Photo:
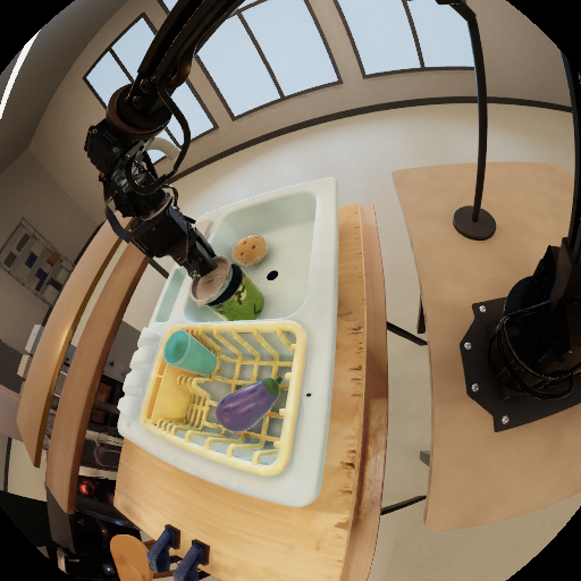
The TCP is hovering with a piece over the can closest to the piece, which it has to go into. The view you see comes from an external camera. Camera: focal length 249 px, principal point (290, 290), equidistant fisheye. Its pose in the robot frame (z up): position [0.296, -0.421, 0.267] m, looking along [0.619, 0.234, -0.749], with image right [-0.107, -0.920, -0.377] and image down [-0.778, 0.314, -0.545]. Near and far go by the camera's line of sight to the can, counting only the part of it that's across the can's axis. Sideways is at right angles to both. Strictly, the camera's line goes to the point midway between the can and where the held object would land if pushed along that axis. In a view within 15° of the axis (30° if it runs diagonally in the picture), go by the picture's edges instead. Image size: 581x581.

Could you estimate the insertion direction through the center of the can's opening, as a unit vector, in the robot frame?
[0.00, 0.00, -1.00]
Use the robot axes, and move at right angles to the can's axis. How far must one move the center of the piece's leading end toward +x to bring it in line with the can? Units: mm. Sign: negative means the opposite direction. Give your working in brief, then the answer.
Move toward the bottom of the picture ≈ -5.4 mm, along [-0.60, 0.80, 0.00]
Move further from the camera ≈ -4.9 mm, along [0.80, 0.60, 0.00]
x: -5.4 × -0.6 + -4.9 × 0.8 = -0.7 mm
Final answer: -0.7
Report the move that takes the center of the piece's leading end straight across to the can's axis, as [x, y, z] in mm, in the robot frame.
[-0.7, -7.2, 0.0]
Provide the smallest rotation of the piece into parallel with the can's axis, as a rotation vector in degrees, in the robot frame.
[4, 1, 0]
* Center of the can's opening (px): (221, 283)
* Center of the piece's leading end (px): (213, 282)
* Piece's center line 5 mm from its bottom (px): (210, 280)
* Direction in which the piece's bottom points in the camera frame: [0.43, 0.51, 0.74]
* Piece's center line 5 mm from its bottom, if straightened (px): (210, 279)
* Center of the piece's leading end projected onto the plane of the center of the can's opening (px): (216, 285)
